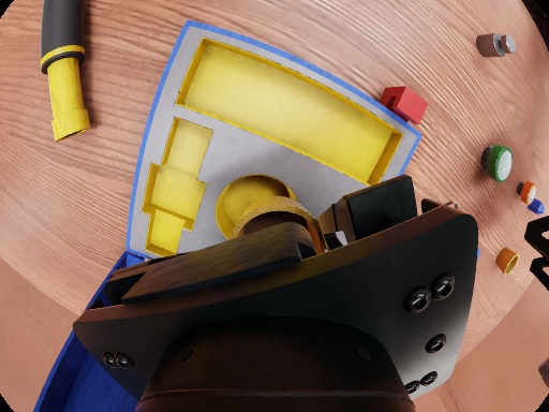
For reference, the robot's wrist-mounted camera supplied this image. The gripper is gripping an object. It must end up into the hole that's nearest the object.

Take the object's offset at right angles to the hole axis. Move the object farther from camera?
No
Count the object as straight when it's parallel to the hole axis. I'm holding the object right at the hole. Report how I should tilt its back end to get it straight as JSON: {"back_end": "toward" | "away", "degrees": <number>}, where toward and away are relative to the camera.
{"back_end": "away", "degrees": 3}
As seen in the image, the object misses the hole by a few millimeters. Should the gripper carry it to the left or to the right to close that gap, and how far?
To the left, 12 mm
